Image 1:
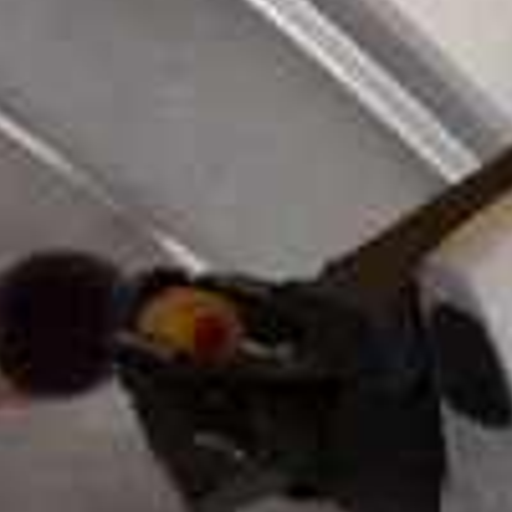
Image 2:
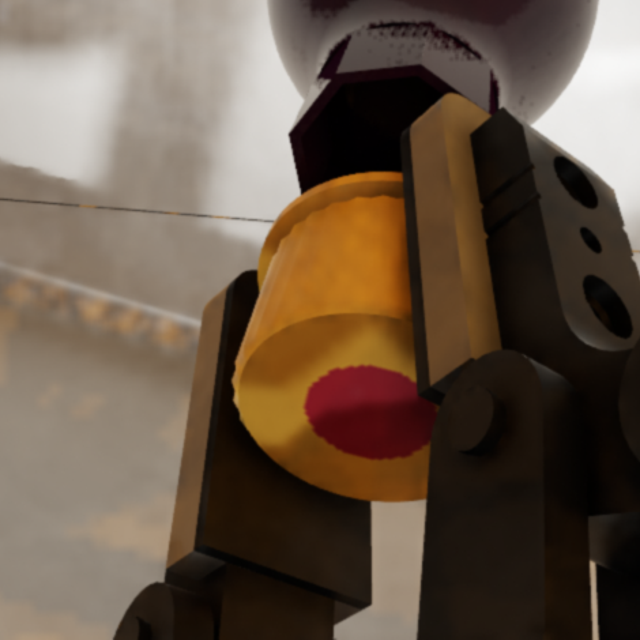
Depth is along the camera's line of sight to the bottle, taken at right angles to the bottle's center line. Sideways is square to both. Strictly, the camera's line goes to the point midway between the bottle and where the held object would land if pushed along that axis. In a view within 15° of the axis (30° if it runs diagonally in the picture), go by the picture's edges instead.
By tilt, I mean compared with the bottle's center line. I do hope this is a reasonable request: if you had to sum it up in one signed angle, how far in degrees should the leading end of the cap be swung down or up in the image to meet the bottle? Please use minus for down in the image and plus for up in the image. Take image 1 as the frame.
-7.2°

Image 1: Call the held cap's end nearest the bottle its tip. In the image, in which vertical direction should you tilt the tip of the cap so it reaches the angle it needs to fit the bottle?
Down

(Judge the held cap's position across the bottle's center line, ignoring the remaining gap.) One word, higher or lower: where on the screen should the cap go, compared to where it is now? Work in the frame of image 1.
higher

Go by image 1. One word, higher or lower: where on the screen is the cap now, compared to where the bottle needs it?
lower

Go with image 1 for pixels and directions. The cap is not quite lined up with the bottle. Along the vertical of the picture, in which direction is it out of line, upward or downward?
Downward

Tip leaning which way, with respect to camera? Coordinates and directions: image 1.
Away from the camera.

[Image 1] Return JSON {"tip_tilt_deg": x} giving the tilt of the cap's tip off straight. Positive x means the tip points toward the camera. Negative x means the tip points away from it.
{"tip_tilt_deg": -5.7}

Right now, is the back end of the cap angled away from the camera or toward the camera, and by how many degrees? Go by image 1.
Toward the camera, 5.7 degrees
